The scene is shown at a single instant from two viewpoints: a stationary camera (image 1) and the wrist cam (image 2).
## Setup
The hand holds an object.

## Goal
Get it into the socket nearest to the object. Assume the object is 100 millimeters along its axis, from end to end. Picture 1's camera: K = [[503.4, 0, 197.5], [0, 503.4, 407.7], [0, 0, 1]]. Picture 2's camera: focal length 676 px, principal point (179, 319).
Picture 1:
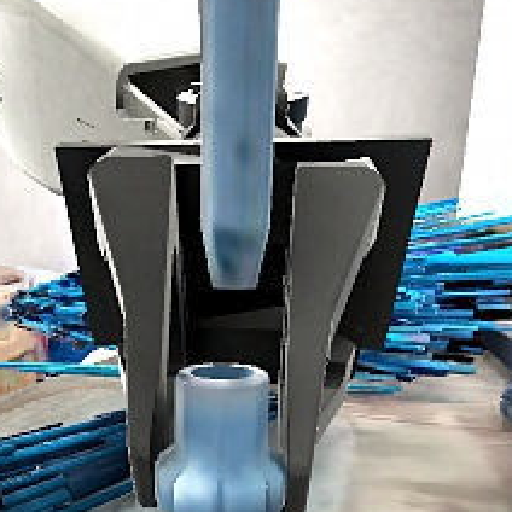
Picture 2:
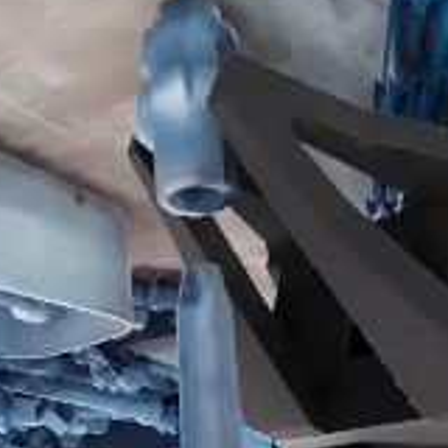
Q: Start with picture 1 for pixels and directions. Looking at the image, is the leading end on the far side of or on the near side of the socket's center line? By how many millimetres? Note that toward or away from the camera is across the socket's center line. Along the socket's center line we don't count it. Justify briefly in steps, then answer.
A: Picture 1: leading end at (234, 287), socket at (222, 372)
Picture 2: leading end at (201, 268), socket at (196, 199)
Let g be the gap along the axis, d the offset away from picture 1's camera, and s the offset to the right in picture 1
s ≈ 1.7 mm
In picture 1 it looks 13.2 mm out along the axis: 0.98 g + 0.21 d = 13.2
In picture 2 it looks 0.0 mm across the axis (right is positive): 0.73 d - 0.68 s = 0.0
Solving: g = 13.1 mm, d = 1.6 mm
So: Far side, 1.6 mm
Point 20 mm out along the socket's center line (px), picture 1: (223, 241)
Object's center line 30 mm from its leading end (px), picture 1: (239, 68)
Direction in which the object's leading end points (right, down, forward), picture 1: [-0.01, 0.96, 0.27]
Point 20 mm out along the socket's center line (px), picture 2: (203, 299)
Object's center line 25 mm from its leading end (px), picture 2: (209, 401)
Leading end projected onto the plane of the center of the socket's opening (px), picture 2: (197, 205)
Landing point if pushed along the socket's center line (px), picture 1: (232, 370)
